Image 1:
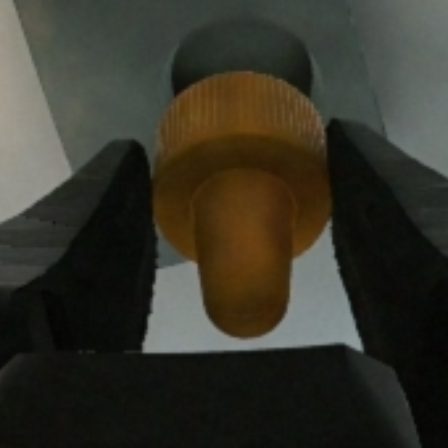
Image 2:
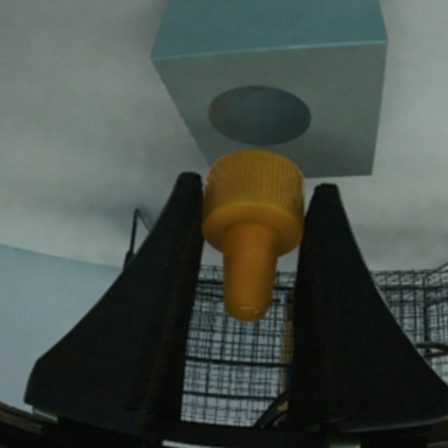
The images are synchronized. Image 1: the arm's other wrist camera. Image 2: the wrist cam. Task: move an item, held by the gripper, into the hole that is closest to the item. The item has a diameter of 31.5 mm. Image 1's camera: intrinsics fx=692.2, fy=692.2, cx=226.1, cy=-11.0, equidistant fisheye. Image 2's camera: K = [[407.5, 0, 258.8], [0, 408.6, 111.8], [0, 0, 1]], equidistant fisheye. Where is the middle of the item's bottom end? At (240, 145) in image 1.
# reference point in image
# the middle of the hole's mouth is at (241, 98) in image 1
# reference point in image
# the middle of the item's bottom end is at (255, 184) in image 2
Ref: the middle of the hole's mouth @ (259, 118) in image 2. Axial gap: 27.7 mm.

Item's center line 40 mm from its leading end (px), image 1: (245, 294)
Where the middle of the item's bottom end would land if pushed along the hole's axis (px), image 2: (260, 113)
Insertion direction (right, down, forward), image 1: [0.03, -0.04, 1.00]
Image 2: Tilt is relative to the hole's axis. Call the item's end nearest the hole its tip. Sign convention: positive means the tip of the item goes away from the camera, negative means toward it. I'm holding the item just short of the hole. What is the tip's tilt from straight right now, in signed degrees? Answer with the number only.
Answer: 16
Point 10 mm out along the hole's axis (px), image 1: (240, 107)
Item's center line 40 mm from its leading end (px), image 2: (247, 298)
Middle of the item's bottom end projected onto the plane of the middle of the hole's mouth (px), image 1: (241, 113)
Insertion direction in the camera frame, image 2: [0.06, -0.81, 0.58]
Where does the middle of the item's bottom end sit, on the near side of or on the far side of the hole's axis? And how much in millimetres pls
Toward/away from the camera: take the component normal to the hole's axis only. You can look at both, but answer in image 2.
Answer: Near side, 3.5 mm
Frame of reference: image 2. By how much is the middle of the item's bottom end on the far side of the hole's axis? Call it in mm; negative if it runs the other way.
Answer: -3.5
